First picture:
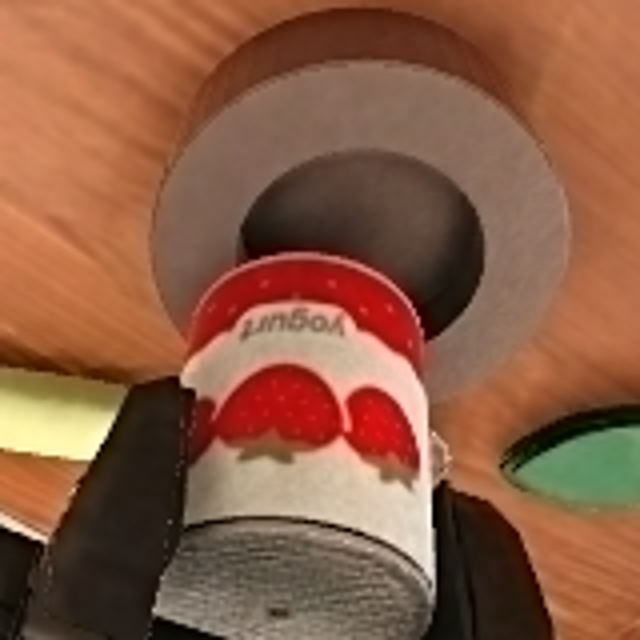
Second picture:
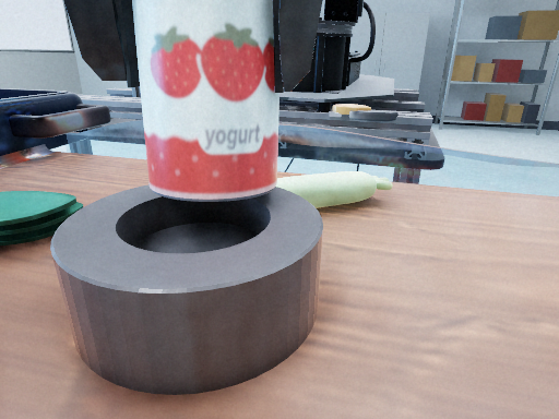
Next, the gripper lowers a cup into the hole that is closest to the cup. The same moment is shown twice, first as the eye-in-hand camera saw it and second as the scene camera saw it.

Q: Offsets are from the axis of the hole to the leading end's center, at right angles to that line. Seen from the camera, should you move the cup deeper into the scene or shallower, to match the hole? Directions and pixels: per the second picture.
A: Shallower
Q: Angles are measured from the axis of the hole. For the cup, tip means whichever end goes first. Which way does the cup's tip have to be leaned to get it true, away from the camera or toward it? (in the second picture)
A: Away
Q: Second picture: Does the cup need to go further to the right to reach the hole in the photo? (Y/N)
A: N
